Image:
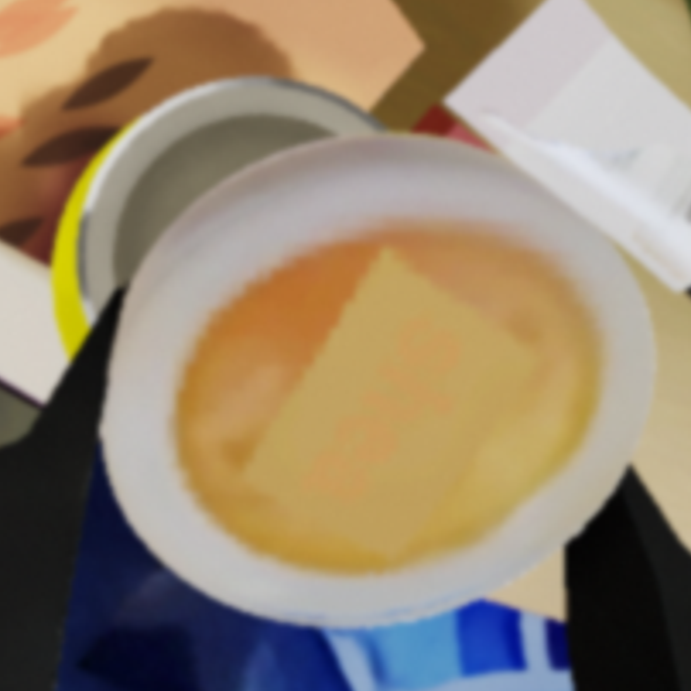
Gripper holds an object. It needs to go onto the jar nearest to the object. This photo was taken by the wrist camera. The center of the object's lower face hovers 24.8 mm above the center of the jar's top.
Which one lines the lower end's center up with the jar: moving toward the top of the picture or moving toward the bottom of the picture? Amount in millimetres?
16.9 mm up

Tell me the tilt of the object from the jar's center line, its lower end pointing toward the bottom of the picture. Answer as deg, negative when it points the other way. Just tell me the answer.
-26
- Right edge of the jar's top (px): (445, 258)
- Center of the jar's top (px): (258, 258)
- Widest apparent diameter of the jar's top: 372 px
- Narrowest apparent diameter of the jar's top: 360 px

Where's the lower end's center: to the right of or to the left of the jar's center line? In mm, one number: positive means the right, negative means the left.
15.9
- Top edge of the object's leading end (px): (398, 131)
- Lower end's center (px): (372, 377)

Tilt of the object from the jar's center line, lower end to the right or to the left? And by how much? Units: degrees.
6° left
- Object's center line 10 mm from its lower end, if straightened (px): (381, 386)
